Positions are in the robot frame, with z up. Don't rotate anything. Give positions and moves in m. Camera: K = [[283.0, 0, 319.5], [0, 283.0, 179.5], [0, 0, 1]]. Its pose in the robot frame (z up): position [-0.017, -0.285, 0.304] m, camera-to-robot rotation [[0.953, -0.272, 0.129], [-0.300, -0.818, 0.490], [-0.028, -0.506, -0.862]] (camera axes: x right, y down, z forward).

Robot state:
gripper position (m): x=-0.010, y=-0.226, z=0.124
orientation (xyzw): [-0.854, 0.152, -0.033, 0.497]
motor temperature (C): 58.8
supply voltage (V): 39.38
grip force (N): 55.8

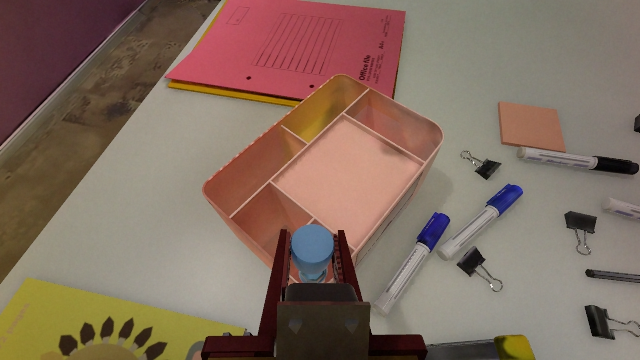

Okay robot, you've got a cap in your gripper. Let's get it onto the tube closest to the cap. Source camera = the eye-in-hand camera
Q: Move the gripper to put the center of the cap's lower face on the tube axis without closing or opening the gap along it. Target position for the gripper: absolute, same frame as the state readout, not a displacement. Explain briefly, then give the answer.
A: Now at x=-0.010, y=-0.226, z=0.124
Move by x=-0.001, y=0.003, z=0.000
x: -0.010 - 0.001 = -0.011
y: -0.226 + 0.003 = -0.223
z: 0.124 + 0.000 = 0.124
Final answer: x=-0.011, y=-0.223, z=0.124
